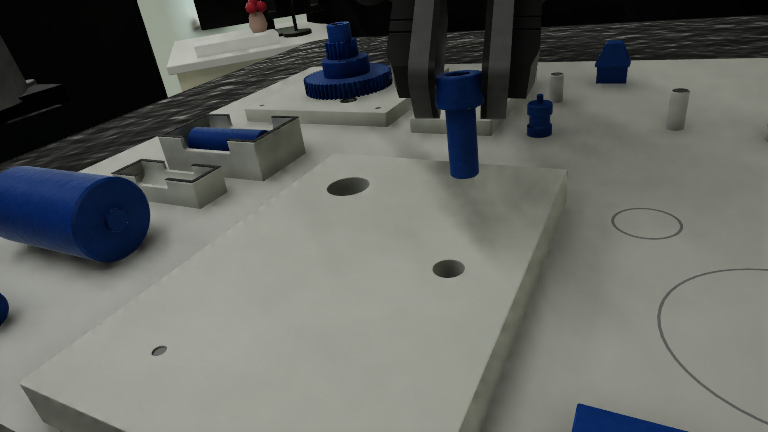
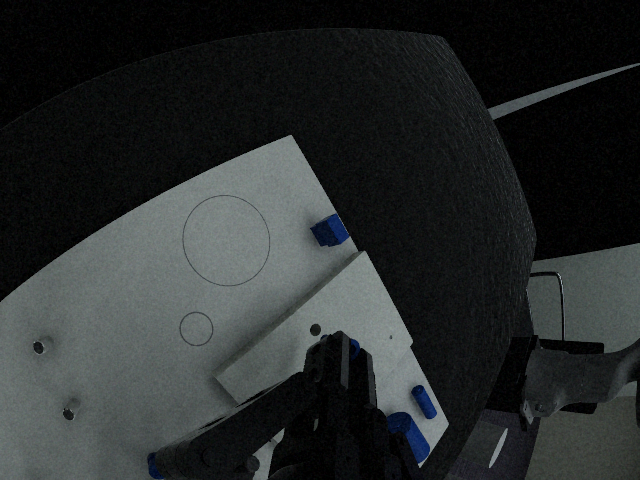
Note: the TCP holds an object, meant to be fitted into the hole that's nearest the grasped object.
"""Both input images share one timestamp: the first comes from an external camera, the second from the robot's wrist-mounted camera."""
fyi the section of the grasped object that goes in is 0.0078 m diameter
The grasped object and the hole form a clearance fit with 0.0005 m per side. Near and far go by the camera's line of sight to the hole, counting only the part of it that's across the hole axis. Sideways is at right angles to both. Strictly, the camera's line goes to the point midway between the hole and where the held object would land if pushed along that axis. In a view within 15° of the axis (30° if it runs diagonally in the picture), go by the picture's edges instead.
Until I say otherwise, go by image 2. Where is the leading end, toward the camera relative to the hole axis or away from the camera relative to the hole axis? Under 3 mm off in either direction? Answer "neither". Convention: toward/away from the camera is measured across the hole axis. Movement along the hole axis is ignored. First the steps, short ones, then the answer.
Image 2: leading end at (324, 340), hole at (315, 329)
Image 1: leading end at (464, 174), hole at (448, 268)
Let g be the gap along the axis, d the offset away from image 2's camera, and s the offset downward in image 2
s ≈ 5.5 mm
In image 2 it looks 6.7 mm out along the axis: 0.55 g + 0.84 d - 0.02 s = 6.7
In image 1 it looks 24.8 mm out along the axis: 0.83 g - 0.16 d + 0.54 s = 24.8
Solving: g = 24.7 mm, d = -8.1 mm
Answer: toward
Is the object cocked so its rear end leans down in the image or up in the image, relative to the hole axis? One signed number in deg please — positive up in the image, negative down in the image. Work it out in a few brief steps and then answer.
Leading end at (324, 340)
20 mm back along its center line: (344, 347)
If it were straight, that would be at (345, 344)
The difference has a component of 3.2 px down in the image
At about 1.77 px/mm, that's 3.2 / 1.77 = 1.8 mm
Its rear end leans asin(1.8 / 20) = 5° that way, so its leading end points up in the image
Answer: -5
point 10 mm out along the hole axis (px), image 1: (446, 237)
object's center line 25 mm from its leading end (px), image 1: (458, 80)
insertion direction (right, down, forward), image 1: [0.12, 0.88, 0.47]
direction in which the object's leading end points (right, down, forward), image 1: [0.12, 0.92, 0.38]
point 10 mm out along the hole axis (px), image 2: (323, 331)
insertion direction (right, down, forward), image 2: [-0.55, 0.16, 0.82]
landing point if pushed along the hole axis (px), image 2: (304, 335)
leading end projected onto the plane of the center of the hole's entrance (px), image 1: (468, 252)
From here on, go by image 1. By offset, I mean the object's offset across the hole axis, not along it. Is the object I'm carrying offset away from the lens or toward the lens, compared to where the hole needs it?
It's offset away from the lens.
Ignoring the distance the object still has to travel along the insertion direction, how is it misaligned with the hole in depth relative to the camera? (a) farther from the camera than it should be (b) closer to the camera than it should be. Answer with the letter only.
a
